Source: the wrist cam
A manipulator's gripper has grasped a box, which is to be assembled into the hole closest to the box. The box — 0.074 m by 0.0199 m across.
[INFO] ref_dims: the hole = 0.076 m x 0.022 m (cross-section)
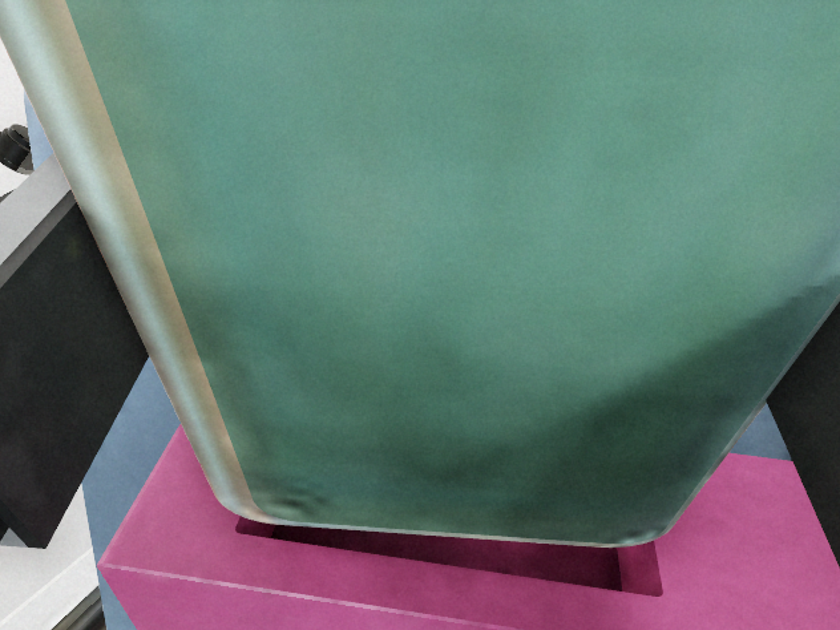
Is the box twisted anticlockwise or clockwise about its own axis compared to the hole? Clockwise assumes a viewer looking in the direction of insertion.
anticlockwise
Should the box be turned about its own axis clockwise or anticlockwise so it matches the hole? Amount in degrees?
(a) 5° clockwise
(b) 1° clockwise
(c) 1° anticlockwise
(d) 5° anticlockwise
a
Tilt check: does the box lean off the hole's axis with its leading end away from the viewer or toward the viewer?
away
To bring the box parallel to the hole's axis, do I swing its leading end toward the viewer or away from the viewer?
toward
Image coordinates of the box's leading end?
[440, 484]
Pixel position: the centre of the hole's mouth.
[448, 509]
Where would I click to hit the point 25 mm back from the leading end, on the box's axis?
[449, 404]
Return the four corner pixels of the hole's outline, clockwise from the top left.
[273, 437], [644, 488], [664, 598], [233, 532]
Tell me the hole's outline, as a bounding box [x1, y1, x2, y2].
[233, 437, 664, 598]
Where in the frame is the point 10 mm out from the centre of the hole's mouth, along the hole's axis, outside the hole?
[452, 478]
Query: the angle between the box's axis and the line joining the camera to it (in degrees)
28°
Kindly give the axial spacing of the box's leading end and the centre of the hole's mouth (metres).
0.0069 m
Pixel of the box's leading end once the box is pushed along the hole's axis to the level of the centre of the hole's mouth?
[438, 506]
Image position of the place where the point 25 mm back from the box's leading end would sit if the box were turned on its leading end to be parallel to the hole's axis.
[450, 390]
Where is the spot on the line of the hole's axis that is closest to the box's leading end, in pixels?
[451, 488]
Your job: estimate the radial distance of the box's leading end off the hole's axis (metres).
0.0020 m
